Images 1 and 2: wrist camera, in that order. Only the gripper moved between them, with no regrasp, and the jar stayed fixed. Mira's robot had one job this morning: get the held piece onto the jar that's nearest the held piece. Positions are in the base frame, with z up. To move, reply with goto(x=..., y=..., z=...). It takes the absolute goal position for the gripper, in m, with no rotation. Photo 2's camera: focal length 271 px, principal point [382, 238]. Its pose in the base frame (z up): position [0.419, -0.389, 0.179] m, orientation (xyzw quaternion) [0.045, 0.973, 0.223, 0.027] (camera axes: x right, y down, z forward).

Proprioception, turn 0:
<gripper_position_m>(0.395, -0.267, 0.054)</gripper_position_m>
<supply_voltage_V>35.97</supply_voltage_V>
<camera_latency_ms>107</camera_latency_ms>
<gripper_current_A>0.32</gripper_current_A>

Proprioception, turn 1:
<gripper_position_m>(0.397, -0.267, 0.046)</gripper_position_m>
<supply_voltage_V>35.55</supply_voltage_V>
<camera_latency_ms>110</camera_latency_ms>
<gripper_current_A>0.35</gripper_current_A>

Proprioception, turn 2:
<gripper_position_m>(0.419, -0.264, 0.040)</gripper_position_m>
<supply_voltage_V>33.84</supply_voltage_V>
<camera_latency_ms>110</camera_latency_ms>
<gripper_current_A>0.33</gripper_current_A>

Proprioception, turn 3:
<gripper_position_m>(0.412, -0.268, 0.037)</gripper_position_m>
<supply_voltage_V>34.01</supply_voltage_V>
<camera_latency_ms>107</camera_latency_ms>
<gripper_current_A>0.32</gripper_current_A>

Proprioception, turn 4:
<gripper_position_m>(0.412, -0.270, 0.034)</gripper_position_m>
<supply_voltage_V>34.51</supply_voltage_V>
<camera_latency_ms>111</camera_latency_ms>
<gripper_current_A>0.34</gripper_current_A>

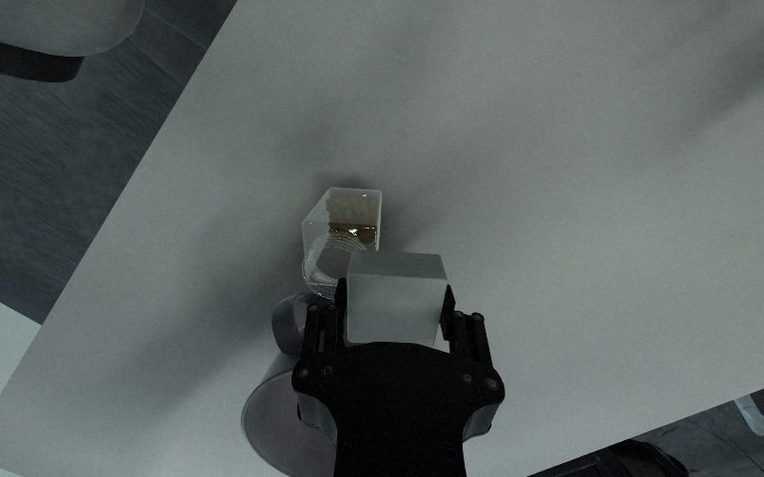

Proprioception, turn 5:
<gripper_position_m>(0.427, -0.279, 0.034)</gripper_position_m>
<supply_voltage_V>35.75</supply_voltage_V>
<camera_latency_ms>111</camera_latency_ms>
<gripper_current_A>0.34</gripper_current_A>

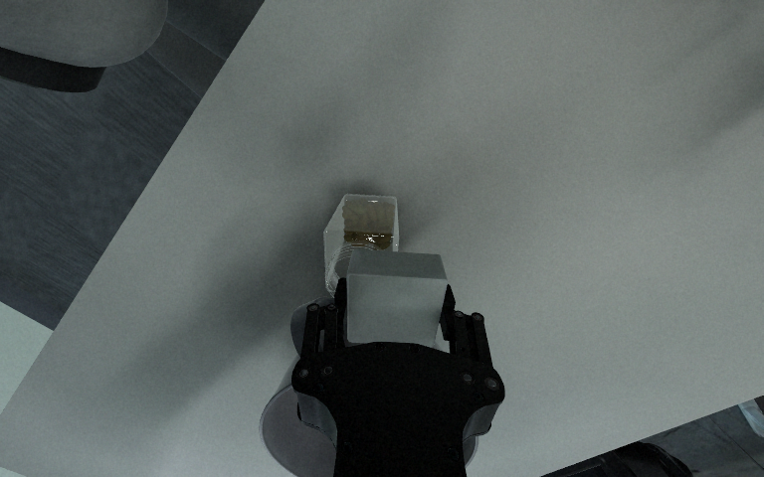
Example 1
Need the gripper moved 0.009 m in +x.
goto(x=0.436, y=-0.279, z=0.034)
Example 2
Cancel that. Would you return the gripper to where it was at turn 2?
goto(x=0.419, y=-0.264, z=0.040)
